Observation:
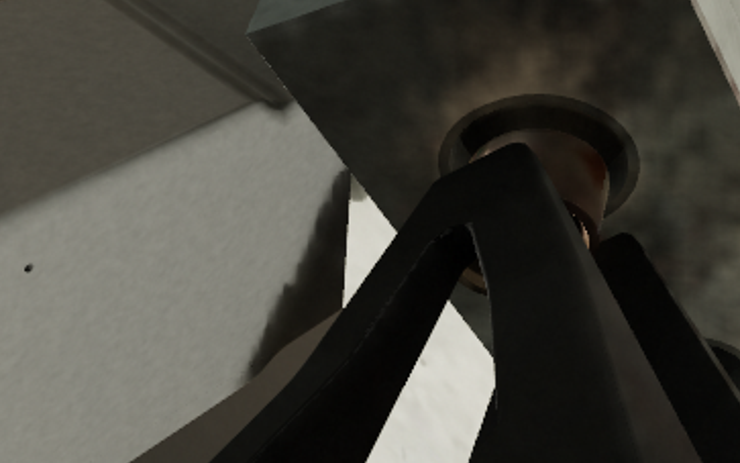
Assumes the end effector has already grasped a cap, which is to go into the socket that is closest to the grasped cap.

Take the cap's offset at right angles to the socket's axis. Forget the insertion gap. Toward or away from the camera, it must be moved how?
Toward the camera
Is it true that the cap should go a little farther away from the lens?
No
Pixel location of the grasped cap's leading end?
(536, 178)
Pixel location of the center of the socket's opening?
(537, 167)
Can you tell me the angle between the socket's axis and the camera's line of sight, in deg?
46 deg
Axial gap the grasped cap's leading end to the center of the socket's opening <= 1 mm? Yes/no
Yes
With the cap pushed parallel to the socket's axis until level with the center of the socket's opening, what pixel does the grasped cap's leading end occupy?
(536, 175)
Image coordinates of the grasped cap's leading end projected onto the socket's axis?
(537, 170)
